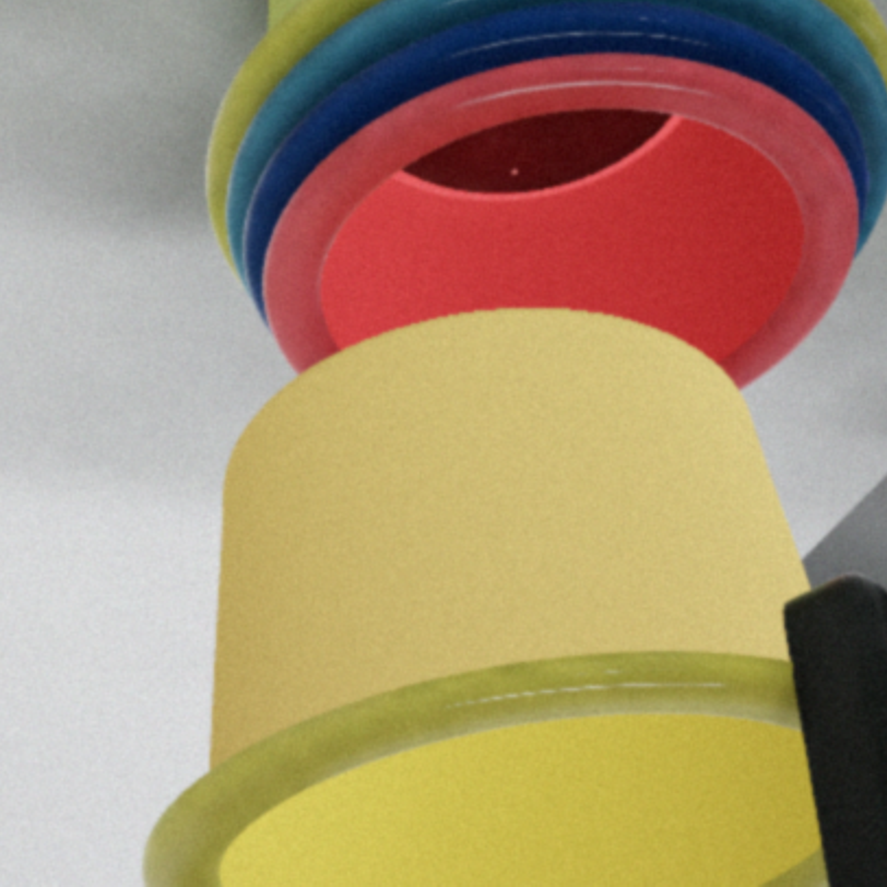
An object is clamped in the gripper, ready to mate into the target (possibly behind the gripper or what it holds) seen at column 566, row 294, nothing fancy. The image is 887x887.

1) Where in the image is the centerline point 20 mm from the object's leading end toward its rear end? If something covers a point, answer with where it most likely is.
(514, 639)
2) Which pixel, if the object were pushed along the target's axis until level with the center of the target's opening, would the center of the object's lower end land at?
(464, 284)
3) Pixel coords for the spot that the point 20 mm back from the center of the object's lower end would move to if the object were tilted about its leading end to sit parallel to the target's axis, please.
(514, 641)
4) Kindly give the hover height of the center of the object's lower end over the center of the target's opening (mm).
23.1
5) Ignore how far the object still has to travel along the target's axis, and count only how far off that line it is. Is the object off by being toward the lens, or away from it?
Toward the lens, 4.9 mm.
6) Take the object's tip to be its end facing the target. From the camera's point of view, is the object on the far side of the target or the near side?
The near side
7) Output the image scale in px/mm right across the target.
8.7
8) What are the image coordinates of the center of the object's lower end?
(488, 458)
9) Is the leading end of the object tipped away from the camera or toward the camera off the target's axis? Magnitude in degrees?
1 deg away
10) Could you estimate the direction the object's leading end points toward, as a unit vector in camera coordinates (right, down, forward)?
[-0.12, -0.71, 0.69]
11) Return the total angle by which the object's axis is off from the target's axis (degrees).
1
